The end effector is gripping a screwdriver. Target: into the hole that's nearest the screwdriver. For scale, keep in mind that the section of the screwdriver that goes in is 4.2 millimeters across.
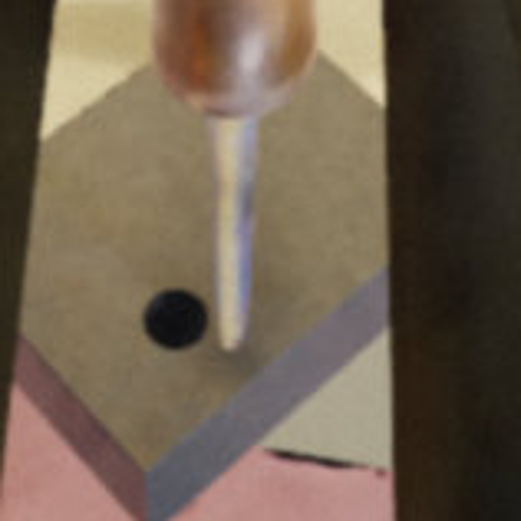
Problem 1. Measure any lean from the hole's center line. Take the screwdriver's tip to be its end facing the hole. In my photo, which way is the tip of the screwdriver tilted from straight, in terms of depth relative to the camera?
Away from the camera

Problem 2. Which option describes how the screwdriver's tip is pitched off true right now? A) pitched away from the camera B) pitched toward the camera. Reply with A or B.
A

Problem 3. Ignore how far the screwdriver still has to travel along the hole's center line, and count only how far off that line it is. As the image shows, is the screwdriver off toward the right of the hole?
Yes

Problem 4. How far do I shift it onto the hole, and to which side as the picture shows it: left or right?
7 mm to the left

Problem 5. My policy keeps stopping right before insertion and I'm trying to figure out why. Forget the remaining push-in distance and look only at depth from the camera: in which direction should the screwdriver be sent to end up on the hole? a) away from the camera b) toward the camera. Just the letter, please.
a

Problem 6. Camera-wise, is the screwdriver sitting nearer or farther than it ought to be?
nearer
